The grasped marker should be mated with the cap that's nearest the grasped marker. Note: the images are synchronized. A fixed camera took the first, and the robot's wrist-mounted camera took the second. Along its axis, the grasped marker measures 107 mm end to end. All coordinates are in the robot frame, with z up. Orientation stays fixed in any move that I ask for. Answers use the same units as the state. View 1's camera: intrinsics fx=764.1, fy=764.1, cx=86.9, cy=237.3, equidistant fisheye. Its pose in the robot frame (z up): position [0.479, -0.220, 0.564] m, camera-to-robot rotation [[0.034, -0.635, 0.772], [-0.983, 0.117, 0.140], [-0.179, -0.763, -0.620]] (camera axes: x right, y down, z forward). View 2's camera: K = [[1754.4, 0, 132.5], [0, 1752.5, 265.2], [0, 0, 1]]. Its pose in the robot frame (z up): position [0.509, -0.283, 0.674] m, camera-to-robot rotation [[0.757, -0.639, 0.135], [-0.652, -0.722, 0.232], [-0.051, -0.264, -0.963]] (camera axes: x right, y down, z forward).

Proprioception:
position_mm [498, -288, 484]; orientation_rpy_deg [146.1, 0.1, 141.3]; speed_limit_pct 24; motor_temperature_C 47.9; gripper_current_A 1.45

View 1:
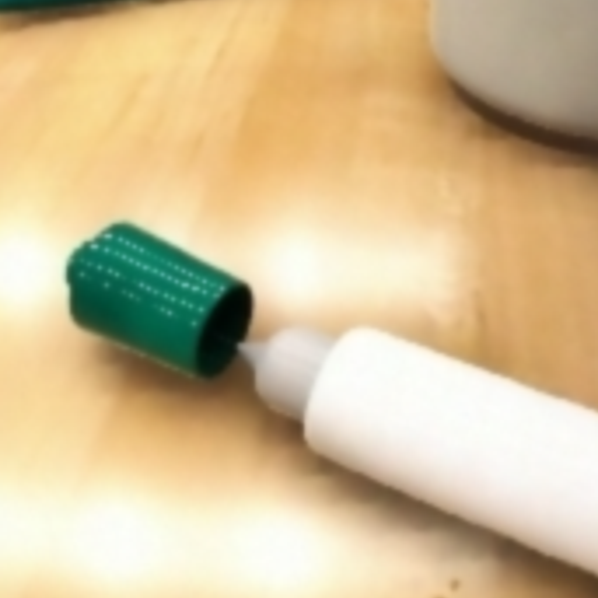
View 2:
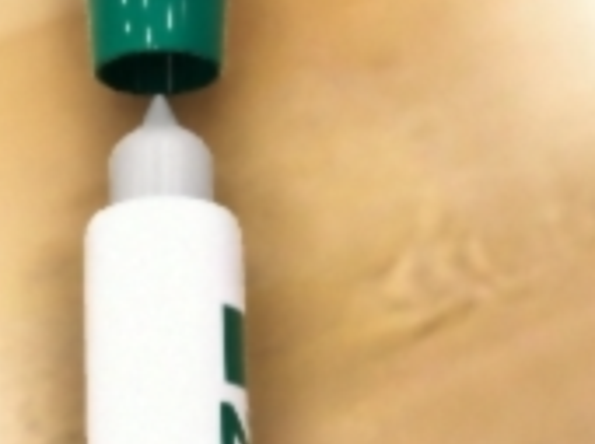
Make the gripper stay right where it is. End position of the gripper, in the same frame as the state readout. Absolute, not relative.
[498, -288, 484]
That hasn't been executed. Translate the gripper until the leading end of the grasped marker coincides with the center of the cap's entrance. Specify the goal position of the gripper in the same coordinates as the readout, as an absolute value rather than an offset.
[499, -286, 486]
